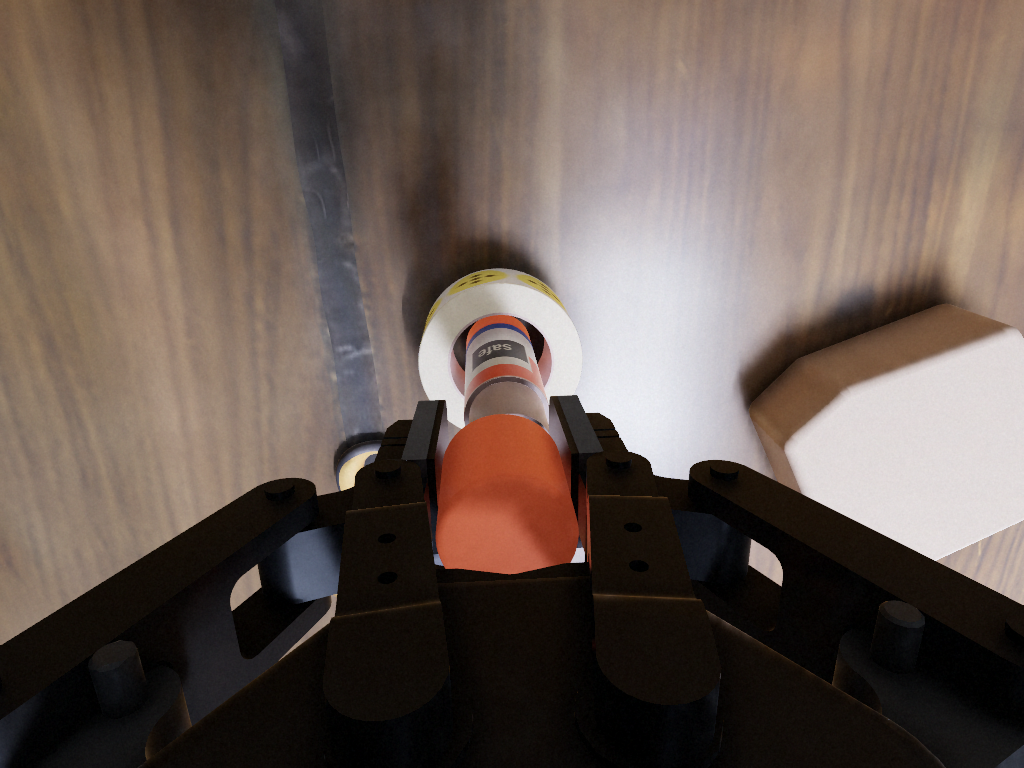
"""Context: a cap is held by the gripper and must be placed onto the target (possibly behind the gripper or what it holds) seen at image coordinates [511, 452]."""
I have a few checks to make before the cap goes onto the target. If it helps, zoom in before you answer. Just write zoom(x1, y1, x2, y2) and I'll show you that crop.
zoom(350, 240, 700, 590)
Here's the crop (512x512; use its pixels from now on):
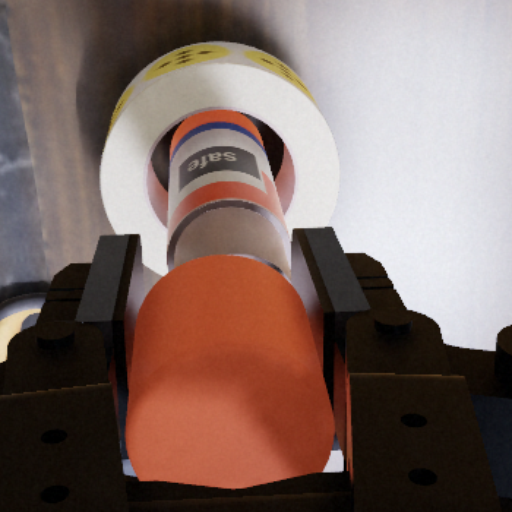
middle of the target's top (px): (236, 310)
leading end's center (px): (222, 334)
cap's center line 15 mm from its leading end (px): (226, 384)
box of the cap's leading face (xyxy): [135, 254, 308, 410]
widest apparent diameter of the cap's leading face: 174 px
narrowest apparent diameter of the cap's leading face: 155 px
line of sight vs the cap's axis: 27°
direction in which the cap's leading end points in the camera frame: [-0.05, -0.34, 0.94]
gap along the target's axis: 30 mm
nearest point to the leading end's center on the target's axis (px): (246, 398)
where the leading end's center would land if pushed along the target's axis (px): (215, 254)
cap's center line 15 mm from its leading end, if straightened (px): (226, 387)

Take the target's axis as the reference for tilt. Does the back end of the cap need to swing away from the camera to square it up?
Yes

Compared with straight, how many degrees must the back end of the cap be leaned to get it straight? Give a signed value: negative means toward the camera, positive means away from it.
+2°

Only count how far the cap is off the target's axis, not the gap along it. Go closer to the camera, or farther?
Farther.
